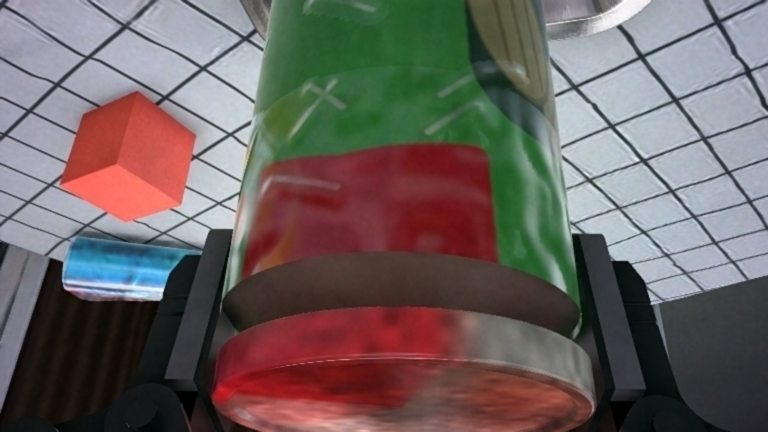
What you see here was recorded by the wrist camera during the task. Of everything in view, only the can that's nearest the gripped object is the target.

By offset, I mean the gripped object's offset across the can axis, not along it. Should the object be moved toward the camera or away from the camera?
toward the camera

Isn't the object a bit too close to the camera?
No

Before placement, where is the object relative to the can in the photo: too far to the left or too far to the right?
It's too far to the right.

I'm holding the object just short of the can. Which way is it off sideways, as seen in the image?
Right.
